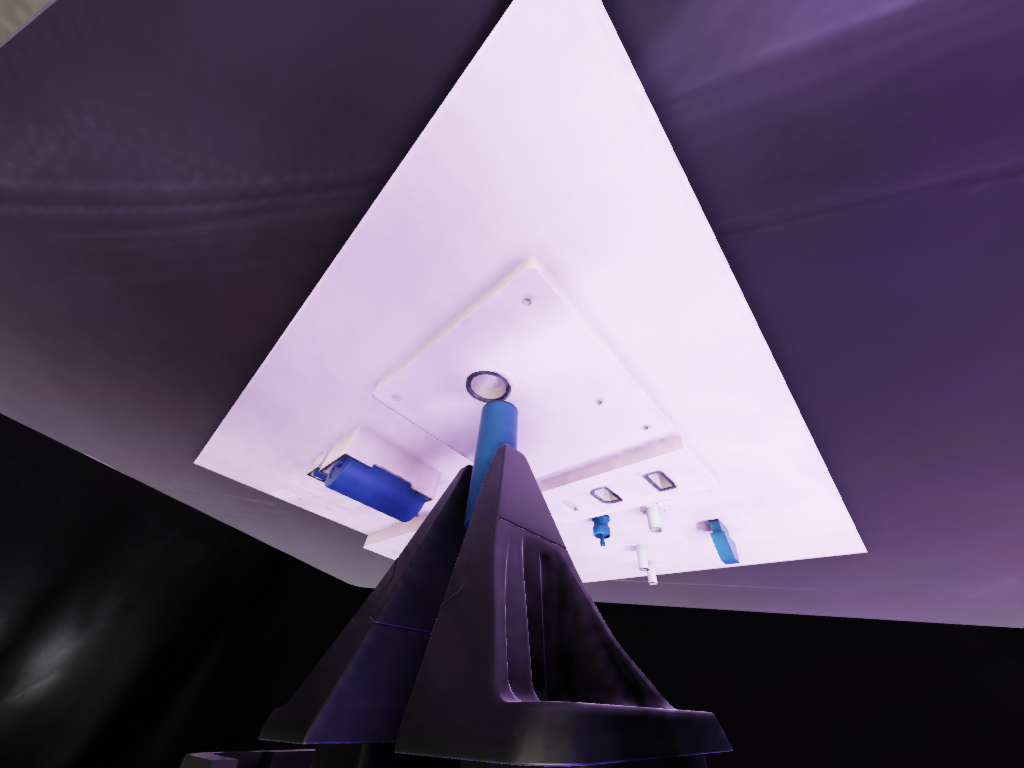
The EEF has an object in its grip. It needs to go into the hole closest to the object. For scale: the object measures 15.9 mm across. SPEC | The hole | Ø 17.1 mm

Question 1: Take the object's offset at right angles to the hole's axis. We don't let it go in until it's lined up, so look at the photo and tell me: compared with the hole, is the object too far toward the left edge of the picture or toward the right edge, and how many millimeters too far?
Toward the right edge, 7.5 mm

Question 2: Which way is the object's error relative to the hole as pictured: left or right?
Right

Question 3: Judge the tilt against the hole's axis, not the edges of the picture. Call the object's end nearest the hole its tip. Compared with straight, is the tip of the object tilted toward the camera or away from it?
The tip is tilted 4° away from the camera.

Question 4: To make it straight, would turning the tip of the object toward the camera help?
Yes

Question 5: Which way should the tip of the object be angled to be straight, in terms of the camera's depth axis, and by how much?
Toward the camera, 4°

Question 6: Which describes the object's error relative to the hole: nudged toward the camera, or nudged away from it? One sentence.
It's nudged toward the camera.

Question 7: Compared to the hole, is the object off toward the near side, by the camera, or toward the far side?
Toward the near side, 4.4 mm.

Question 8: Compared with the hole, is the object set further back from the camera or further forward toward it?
Further forward

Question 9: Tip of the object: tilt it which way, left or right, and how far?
4° to the right

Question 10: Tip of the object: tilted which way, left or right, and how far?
4° to the left

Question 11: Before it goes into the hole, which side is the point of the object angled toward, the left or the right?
It's angled toward the left.
